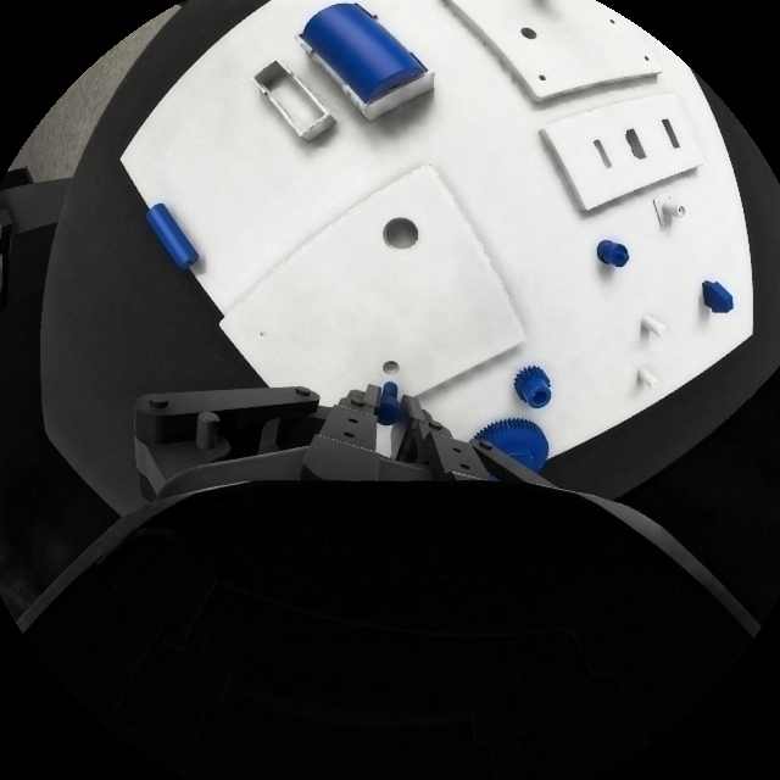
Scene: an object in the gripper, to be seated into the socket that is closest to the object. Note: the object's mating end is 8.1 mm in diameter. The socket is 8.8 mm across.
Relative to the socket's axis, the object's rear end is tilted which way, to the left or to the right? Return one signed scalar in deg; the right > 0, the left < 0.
0
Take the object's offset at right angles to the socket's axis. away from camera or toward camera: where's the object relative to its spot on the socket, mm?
away from camera, 7.5 mm
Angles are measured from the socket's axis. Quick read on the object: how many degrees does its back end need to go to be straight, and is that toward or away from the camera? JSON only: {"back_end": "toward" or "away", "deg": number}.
{"back_end": "away", "deg": 4}
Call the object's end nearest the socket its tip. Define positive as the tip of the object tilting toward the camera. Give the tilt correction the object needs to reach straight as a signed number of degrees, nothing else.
4
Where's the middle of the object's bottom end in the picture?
[390, 388]
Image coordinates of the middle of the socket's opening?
[391, 368]
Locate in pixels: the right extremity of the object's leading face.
[398, 389]
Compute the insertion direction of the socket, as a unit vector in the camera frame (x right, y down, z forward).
[0.09, -0.52, 0.85]
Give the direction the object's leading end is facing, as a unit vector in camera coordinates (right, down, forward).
[0.08, -0.46, 0.89]
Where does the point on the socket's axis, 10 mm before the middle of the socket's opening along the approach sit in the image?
[389, 376]
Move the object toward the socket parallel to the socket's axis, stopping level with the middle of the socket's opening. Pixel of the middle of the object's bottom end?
[392, 380]
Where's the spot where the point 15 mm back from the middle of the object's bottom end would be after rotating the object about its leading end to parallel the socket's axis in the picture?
[388, 403]
